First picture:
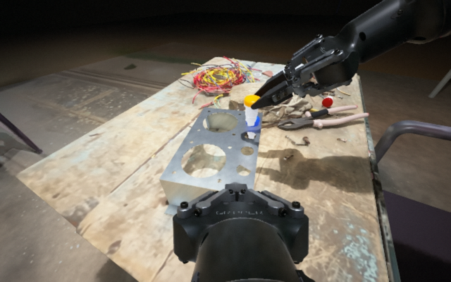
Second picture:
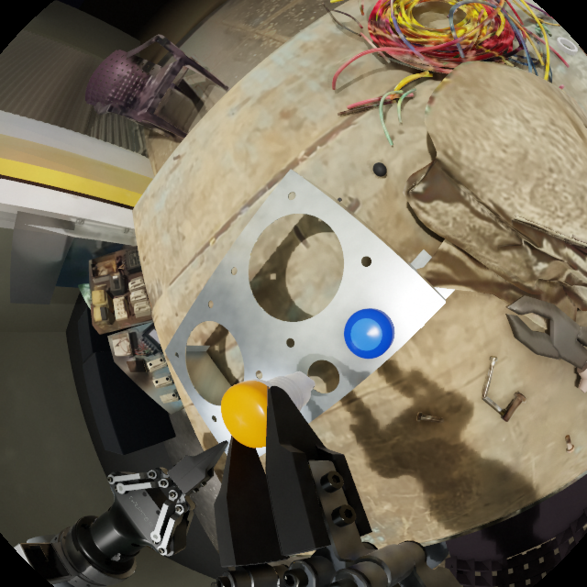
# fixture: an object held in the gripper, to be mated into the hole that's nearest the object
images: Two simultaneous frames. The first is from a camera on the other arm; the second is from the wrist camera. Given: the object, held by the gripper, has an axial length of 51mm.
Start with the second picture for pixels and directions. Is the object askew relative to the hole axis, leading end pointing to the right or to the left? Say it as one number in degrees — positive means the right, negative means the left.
0
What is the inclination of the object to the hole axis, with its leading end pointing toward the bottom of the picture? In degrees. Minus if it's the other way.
-1
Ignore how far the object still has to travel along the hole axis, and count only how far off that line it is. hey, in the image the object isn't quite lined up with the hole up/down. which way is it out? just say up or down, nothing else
up
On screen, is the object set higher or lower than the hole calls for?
higher
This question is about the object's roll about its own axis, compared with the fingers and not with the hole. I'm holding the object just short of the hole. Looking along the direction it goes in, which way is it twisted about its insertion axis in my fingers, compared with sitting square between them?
Counterclockwise
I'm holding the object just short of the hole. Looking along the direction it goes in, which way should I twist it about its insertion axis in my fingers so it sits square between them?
Clockwise
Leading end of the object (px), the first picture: (250, 124)
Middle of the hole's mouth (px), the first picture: (250, 135)
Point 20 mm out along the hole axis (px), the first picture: (251, 126)
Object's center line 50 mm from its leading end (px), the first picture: (253, 97)
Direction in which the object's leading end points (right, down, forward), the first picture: [0.02, 0.74, 0.67]
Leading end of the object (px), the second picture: (302, 385)
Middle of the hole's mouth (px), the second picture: (323, 376)
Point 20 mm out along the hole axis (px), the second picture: (308, 385)
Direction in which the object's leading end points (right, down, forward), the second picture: [0.48, 0.03, 0.88]
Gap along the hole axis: 25 mm
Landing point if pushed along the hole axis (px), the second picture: (321, 374)
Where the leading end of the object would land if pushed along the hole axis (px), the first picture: (249, 135)
